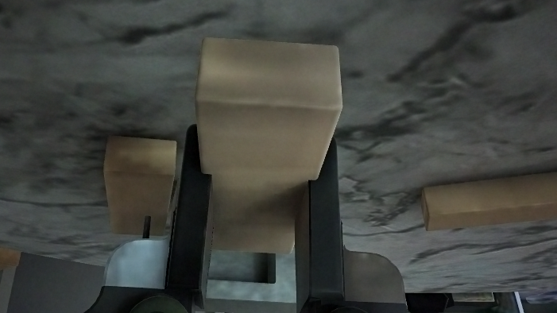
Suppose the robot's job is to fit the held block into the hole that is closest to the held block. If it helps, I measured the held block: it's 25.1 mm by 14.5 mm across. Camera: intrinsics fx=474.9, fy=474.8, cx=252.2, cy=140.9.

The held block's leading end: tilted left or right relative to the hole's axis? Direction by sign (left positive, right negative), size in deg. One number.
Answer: -10

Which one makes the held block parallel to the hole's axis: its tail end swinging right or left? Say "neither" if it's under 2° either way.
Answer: right

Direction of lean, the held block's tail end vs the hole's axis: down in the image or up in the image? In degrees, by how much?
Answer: up, 3°

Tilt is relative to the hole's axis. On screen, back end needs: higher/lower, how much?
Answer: Lower, 3°

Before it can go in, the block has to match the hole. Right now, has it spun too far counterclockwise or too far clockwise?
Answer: clockwise

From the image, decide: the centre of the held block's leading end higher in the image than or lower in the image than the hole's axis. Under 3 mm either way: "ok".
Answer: lower

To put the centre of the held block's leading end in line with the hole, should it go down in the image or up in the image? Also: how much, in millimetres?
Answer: up, 6 mm
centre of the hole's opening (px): [242, 259]
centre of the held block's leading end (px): [250, 230]
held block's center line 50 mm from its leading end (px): [260, 145]
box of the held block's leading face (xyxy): [208, 206, 291, 255]
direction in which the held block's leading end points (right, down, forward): [-0.05, 0.53, 0.85]
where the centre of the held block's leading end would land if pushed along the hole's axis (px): [219, 273]
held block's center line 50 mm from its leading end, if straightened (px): [302, 159]
